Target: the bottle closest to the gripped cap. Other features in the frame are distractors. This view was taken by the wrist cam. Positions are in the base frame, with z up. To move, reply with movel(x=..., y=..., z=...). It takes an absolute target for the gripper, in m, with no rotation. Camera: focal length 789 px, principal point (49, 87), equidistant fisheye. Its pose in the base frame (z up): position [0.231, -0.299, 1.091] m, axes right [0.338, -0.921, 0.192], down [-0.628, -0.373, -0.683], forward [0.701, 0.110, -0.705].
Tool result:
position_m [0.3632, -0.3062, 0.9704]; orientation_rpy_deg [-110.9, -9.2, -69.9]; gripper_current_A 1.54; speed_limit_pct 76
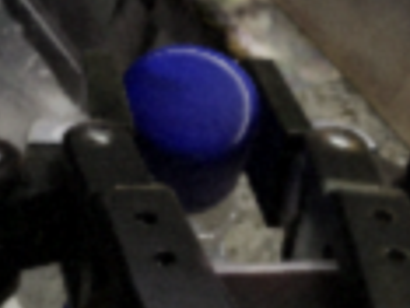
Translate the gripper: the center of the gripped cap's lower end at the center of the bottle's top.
movel(x=0.3615, y=-0.3126, z=0.9621)
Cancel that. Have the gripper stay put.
movel(x=0.3632, y=-0.3062, z=0.9704)
